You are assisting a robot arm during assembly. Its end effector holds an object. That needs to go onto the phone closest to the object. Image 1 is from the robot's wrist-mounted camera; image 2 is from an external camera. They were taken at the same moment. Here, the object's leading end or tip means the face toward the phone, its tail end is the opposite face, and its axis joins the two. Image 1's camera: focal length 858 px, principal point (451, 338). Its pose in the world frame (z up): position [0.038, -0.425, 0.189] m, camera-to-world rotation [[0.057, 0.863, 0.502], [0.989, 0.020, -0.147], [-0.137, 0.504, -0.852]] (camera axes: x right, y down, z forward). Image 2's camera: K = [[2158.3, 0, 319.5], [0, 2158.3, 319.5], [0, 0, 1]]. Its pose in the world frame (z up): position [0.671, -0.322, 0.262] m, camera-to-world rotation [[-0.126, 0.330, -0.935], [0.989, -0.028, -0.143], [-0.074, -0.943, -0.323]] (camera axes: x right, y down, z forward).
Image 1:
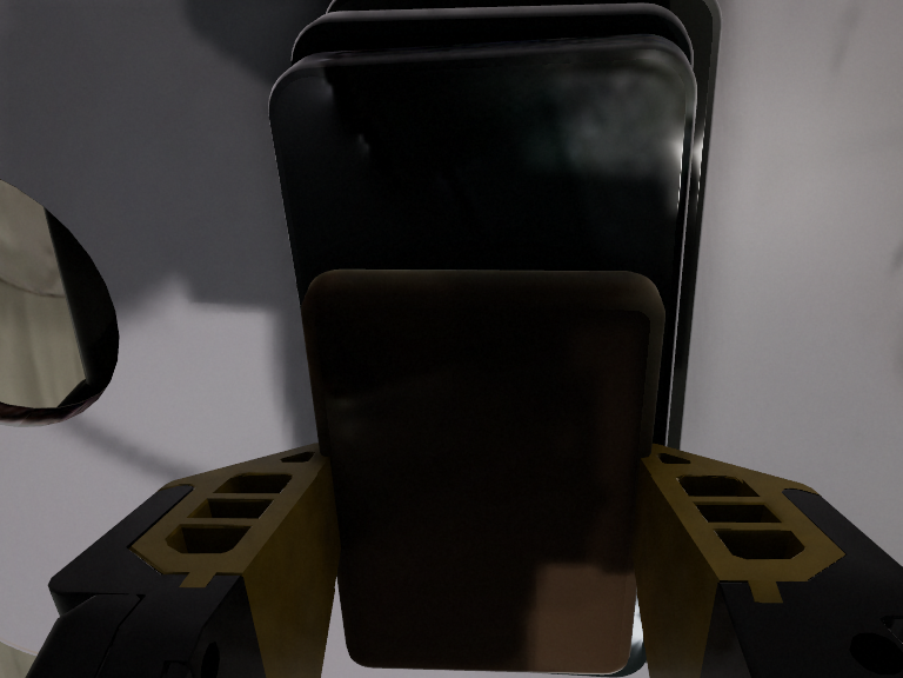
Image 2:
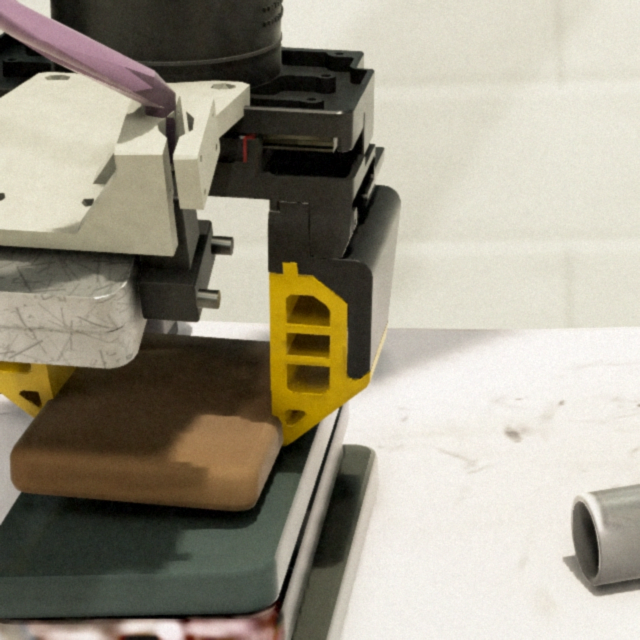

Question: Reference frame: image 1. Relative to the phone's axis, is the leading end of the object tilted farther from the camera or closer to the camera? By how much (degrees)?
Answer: Farther, 1°
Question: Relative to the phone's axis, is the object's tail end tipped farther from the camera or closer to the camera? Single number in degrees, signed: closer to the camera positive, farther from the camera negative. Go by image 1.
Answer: 1
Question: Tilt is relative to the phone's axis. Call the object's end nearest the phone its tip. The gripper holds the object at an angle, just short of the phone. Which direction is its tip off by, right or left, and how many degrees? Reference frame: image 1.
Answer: Left, 5 degrees
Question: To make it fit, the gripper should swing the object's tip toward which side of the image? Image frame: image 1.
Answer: Right
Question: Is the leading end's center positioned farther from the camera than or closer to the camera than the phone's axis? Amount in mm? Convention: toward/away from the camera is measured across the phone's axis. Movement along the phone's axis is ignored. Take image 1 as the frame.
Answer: Farther, 6 mm
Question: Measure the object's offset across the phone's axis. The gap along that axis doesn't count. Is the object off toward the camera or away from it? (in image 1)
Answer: away
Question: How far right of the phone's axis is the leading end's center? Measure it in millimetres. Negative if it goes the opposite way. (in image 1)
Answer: 1
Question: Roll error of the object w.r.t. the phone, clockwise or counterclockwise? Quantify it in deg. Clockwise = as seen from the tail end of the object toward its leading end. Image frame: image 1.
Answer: Clockwise, 1°
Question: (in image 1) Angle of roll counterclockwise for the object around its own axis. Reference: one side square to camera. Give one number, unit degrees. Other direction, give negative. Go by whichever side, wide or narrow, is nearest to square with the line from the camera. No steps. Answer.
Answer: 2
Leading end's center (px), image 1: (485, 473)
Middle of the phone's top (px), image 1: (487, 430)
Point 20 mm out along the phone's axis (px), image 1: (476, 493)
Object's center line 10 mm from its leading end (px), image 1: (484, 506)
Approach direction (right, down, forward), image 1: [0.14, -0.50, 0.85]
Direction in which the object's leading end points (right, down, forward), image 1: [0.05, -0.50, 0.87]
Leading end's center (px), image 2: (170, 434)
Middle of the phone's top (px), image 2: (176, 448)
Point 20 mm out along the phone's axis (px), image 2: (169, 379)
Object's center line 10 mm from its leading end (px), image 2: (170, 399)
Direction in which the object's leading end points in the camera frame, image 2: [-0.02, 0.94, 0.33]
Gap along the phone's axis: 7 mm
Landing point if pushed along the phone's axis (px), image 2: (172, 457)
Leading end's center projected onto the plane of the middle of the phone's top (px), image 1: (488, 453)
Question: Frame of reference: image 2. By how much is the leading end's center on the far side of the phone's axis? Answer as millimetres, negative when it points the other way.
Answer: -6
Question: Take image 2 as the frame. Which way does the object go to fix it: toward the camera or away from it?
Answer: Away from the camera, 6 mm.
